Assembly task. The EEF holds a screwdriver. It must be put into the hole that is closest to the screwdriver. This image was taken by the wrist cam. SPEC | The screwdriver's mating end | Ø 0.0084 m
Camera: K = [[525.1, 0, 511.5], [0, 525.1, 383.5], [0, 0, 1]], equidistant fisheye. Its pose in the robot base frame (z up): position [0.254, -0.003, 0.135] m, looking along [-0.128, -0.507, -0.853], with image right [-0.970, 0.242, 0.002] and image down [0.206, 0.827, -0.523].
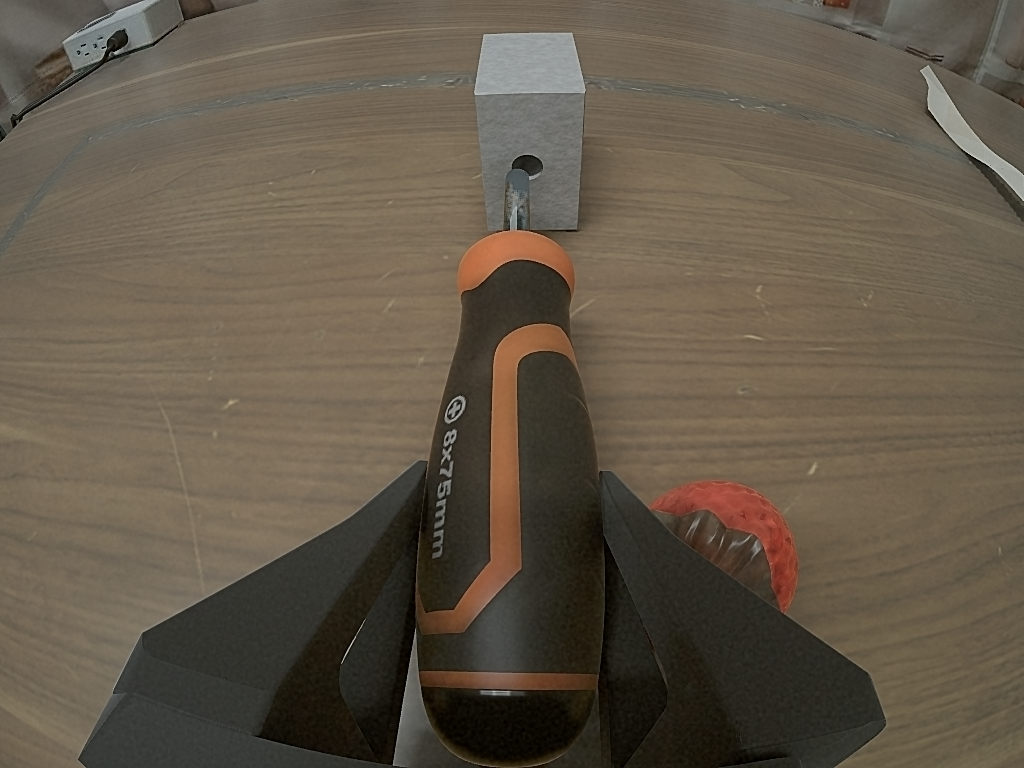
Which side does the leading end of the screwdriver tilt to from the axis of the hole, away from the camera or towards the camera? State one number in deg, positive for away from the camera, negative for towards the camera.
+3
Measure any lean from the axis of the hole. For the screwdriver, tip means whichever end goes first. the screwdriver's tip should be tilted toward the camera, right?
yes
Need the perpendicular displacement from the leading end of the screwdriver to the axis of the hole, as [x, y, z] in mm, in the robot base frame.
[-3.4, 0.9, 0.2]
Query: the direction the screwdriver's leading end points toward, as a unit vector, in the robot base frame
[-0.26, -0.97, -0.05]
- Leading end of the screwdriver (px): [517, 178]
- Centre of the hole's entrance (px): [527, 167]
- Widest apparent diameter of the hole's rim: 32 px
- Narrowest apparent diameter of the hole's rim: 25 px
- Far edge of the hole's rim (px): [527, 179]
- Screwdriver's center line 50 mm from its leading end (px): [516, 274]
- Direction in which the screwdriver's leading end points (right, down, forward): [0.01, -0.82, 0.57]
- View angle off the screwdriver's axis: 33°
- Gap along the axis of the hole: 6.4 mm
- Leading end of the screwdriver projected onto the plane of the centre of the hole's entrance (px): [517, 167]
